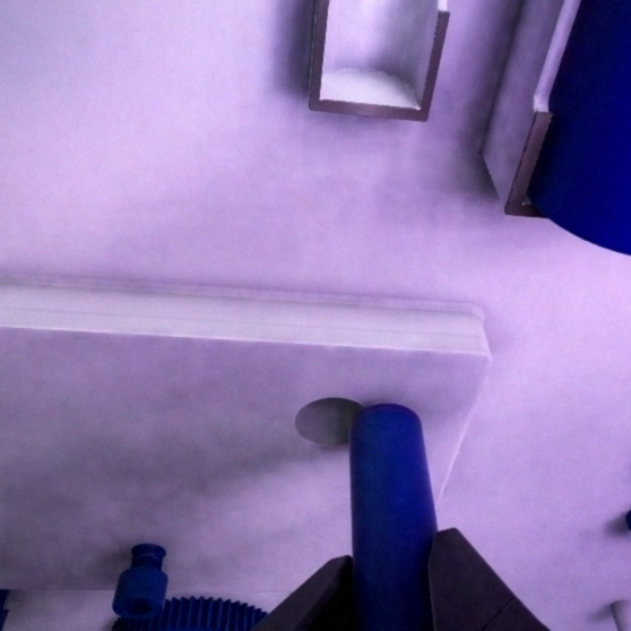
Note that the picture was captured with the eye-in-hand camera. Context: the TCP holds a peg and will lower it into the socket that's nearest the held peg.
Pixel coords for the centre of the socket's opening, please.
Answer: (332, 423)

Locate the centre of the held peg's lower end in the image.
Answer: (385, 428)

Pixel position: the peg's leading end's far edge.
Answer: (385, 453)

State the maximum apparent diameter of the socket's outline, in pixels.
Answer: 75

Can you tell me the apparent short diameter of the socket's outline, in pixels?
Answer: 47

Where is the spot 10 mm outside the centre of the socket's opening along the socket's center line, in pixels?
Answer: (333, 461)

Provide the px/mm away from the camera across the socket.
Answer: 2.8

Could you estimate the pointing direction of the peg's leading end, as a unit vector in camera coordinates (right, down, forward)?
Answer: [-0.03, -0.54, 0.84]

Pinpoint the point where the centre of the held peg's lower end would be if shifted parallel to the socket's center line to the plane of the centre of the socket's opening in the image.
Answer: (384, 416)

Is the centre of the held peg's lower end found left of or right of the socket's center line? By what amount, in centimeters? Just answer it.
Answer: 1.1 cm right

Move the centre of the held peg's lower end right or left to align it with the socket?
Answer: Left

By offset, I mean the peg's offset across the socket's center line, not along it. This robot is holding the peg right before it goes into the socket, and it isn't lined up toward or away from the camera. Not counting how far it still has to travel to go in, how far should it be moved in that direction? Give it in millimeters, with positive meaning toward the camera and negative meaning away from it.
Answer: -1 mm

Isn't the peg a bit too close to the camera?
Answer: Yes

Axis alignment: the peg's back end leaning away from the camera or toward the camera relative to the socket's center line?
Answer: Toward

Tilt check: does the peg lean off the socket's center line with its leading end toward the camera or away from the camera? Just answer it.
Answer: Away

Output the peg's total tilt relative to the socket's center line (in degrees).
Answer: 6
